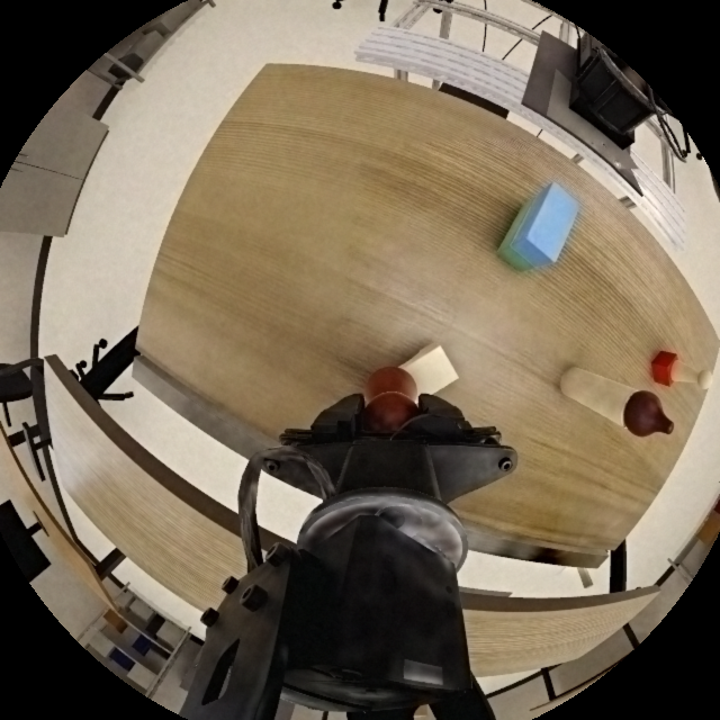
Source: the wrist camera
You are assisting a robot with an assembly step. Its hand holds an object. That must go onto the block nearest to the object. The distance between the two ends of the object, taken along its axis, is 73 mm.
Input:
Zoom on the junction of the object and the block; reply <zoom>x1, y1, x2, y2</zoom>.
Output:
<zoom>250, 260, 500, 510</zoom>
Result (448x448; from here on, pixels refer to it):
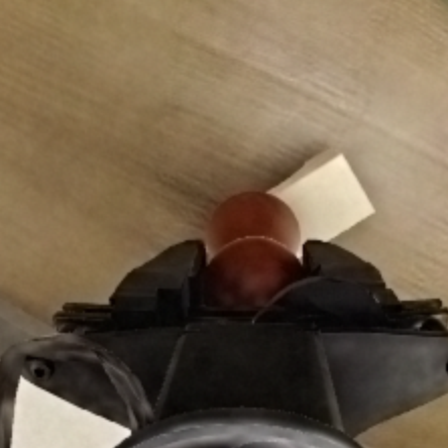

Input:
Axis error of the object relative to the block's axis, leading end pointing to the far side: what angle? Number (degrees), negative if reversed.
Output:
0

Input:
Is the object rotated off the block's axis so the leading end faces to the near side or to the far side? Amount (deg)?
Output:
0 deg

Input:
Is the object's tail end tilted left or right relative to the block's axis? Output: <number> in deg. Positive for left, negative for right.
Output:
-1

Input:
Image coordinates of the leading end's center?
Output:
(253, 236)

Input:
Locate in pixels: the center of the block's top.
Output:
(296, 221)

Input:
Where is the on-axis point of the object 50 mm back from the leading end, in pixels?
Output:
(254, 280)

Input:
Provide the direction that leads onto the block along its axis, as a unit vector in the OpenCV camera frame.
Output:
[0.11, -0.17, 0.98]

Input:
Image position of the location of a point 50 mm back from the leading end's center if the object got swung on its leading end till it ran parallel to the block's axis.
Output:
(252, 281)

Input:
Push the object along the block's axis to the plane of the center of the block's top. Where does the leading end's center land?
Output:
(253, 234)
